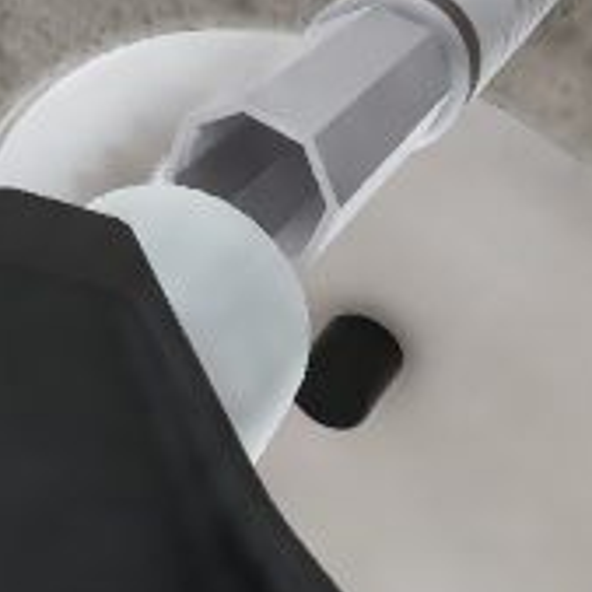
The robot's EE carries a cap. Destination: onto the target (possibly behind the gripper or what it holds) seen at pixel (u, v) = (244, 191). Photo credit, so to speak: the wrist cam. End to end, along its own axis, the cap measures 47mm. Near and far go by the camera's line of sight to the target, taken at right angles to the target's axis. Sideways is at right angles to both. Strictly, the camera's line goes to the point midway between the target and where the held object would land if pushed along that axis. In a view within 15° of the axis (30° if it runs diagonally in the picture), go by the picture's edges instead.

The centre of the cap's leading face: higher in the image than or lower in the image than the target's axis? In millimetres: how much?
Lower, 4.8 mm
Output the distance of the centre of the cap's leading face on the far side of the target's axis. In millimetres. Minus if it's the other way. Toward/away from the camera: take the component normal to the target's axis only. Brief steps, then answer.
Leading end at (177, 309), target at (244, 191)
Gap along the axis ≈ 23.0 mm
Pushed straight on, it lands at (271, 218)
Its miss has a component of 0.7 px nearer to the camera
Scale that way ≈ 6.33 px/mm
Offset = 0.7 / 6.33 = 0.1 mm
Answer: -0.1
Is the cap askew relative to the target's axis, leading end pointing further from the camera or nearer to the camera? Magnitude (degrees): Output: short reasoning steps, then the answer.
If it were straight, the cap would be seen about 47° from end-on
It's seen about 34° from end-on
Its tail end leans 47 - 34 = 13° nearer to the camera, so its leading end points further from the camera
Answer: Further, 13°
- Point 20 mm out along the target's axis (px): (161, 265)
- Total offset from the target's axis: 4.8 mm
